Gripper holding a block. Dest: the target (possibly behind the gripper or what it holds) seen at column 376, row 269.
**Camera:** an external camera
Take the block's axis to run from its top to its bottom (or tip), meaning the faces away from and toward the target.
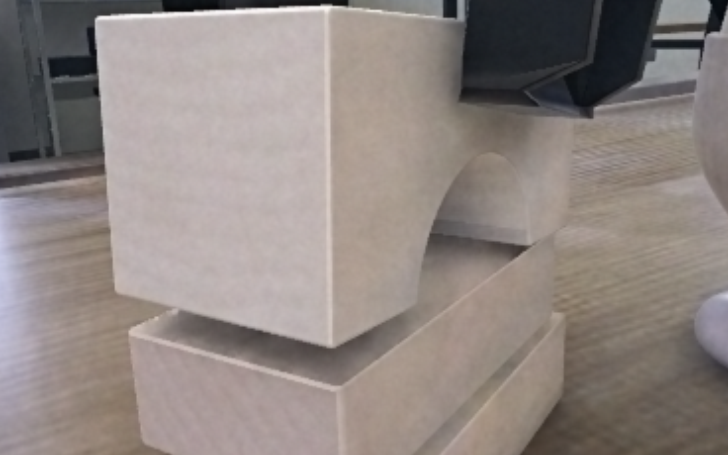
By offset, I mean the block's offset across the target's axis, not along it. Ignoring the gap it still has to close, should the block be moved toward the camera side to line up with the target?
No
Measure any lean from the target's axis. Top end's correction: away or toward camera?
toward
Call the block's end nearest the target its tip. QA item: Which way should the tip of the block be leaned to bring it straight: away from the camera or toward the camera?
The tip should be leaned 3° away from the camera.
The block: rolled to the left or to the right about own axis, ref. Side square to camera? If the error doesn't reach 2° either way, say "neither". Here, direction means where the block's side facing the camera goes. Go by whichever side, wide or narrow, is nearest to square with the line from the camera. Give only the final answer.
left
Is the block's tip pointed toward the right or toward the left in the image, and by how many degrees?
Toward the left, 2°
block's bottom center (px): (380, 255)
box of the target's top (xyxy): [121, 208, 559, 388]
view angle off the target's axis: 71°
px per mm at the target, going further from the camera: 2.4
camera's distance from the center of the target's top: 10.1 cm
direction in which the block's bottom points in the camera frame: [0.00, 0.98, 0.22]
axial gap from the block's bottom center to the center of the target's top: 2 mm
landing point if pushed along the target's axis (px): (381, 273)
